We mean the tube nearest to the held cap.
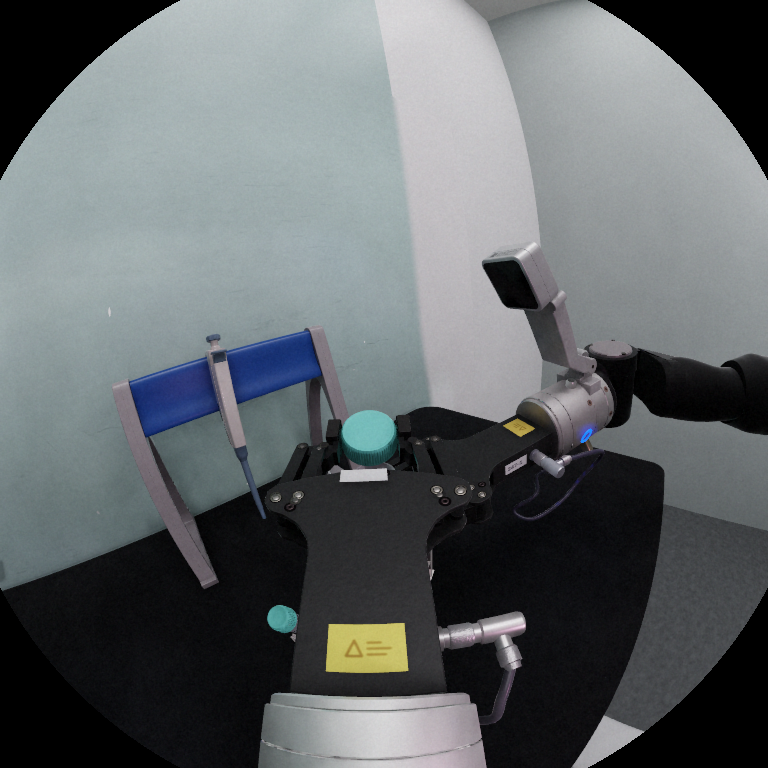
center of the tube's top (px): [373, 473]
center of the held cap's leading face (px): [369, 443]
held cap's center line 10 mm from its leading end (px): [368, 433]
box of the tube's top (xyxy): [351, 461, 395, 487]
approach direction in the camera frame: [0.10, 0.94, 0.32]
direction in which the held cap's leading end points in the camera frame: [0.03, 0.73, 0.68]
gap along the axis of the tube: 19.9 mm
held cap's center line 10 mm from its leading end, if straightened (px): [367, 429]
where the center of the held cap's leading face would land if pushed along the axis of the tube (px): [373, 469]
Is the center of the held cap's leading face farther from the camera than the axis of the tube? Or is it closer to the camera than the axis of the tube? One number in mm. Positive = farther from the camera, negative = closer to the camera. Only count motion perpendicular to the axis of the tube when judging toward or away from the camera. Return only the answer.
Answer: 5.3
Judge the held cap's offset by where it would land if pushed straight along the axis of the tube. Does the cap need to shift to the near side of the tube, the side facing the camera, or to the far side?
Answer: near
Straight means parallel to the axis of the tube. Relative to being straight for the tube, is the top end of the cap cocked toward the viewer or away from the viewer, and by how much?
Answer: Toward the viewer, 24°
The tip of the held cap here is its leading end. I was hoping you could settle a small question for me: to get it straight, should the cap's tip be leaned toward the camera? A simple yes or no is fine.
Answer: Yes
